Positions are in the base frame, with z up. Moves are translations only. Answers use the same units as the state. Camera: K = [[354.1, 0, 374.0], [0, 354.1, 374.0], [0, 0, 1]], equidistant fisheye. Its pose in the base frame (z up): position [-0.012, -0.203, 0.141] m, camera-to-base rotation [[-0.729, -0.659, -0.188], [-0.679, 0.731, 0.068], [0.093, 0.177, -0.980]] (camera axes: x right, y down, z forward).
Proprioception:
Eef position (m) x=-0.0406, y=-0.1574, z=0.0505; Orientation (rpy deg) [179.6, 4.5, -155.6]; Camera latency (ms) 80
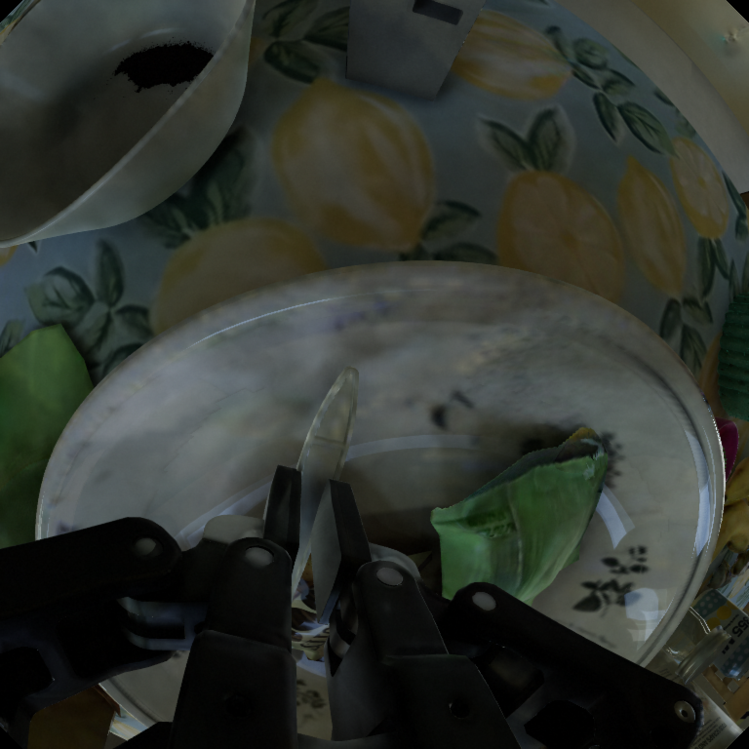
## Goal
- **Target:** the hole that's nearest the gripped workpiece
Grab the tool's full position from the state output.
x=-0.0406, y=-0.1574, z=0.0505
